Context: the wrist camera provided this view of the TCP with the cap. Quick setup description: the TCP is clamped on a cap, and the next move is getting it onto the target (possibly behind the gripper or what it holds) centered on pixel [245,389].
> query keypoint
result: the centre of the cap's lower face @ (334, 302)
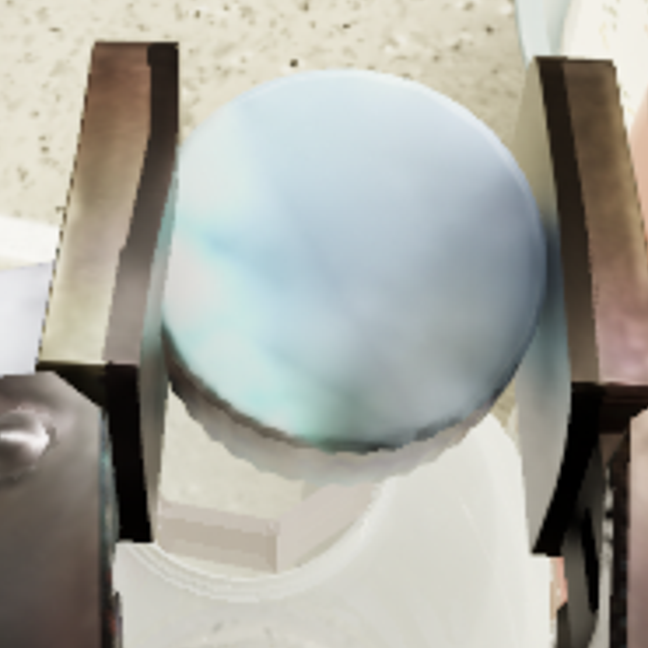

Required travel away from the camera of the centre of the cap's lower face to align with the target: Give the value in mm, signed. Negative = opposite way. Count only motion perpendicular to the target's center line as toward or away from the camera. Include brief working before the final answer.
Bottom at (334, 302), target at (245, 389)
Gap along the axis ≈ 5.4 mm
Pushed straight on, it lands at (331, 328)
Its miss has a component of 66.1 px away from the camera
Scale that way ≈ 10.25 px/mm
Offset = 66.1 / 10.25 = 6.4 mm
Final answer: -6.4
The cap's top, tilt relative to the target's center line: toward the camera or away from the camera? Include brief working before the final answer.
If it were straight, the cap would be seen about 26° from end-on
It's seen about 17° from end-on
Its top leans 26 - 17 = 9° toward the camera, so its bottom points away from the camera
Final answer: toward
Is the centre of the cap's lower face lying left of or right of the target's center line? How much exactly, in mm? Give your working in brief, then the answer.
Bottom at (334, 302), target at (245, 389)
Gap along the axis ≈ 5.4 mm
Pushed straight on, it lands at (331, 328)
Its miss has a component of 83.3 px right
Scale that way ≈ 11.17 px/mm
Offset = 83.3 / 11.17 = 7.5 mm
Final answer: right, 7.5 mm
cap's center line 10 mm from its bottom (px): (341, 266)
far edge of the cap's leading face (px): (342, 131)
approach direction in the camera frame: [-0.01, 0.50, 0.87]
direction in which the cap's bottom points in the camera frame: [-0.01, 0.35, 0.94]
